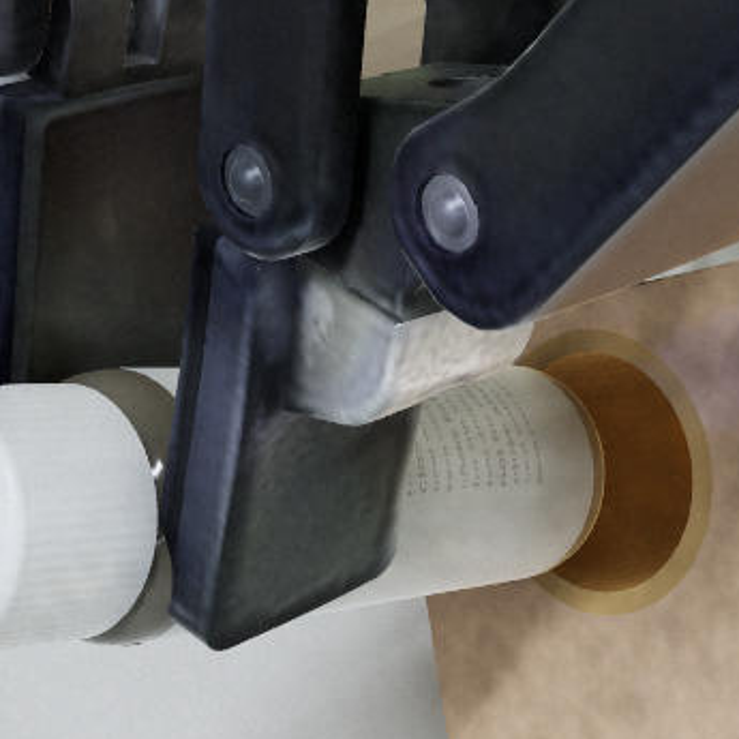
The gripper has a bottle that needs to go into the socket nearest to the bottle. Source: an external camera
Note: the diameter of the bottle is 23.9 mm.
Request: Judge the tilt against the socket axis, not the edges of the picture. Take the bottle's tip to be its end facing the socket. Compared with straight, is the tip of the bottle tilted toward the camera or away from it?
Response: The tip is tilted 5° away from the camera.
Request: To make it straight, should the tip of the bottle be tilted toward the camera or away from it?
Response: The tip should be tilted 5° toward the camera.
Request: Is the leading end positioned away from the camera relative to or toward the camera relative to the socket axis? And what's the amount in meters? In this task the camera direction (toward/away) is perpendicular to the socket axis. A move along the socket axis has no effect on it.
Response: Away, 0.0083 m
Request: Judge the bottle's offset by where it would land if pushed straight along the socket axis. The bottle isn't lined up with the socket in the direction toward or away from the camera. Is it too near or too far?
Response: Too far
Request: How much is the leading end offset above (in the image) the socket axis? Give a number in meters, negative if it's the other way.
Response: 0.0016
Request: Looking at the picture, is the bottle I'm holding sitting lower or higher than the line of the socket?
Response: higher
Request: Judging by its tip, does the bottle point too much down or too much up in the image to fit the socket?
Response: down
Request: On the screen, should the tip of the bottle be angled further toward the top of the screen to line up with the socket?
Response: Yes
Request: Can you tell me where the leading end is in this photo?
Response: [525, 470]
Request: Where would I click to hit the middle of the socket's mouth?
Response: [594, 472]
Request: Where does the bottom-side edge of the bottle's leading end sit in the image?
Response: [540, 573]
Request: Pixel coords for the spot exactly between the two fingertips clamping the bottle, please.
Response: [184, 517]
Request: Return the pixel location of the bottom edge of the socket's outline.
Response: [615, 591]
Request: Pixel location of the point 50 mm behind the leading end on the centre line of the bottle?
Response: [194, 500]
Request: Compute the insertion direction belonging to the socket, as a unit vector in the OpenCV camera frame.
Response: [0.59, -0.07, 0.81]
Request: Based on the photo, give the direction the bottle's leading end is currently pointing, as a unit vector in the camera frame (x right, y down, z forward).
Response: [0.52, -0.01, 0.85]
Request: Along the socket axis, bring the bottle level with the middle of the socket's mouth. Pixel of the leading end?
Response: [537, 468]
